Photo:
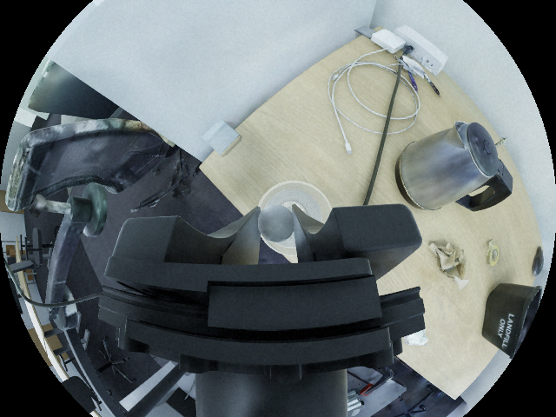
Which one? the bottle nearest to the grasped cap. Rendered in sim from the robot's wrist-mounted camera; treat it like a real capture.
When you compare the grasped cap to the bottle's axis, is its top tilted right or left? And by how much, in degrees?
4° right

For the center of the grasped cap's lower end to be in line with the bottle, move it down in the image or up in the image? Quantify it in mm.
6 mm up

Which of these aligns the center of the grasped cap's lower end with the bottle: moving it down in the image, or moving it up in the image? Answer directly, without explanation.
Up

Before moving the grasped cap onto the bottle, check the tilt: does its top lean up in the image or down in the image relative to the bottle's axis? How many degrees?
3° up

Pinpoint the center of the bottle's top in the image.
(290, 216)

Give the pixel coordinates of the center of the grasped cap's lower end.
(276, 223)

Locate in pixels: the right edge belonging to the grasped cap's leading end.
(295, 223)

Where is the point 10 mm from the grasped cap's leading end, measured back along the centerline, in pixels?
(275, 222)

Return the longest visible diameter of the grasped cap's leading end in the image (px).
37

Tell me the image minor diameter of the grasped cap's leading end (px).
37

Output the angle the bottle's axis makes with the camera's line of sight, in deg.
4

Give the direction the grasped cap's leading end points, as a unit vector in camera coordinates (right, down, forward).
[0.05, 0.14, 0.99]

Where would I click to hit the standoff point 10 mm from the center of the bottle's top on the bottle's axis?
(289, 215)

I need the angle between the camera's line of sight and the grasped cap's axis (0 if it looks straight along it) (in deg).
5

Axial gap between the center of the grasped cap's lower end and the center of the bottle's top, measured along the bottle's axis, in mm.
Can't tell exactly when looking along the axis: roughly 4 to 20 mm. A side view would help.

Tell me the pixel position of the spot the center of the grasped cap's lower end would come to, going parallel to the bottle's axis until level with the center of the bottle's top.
(277, 223)

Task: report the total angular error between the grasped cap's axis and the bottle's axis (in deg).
5
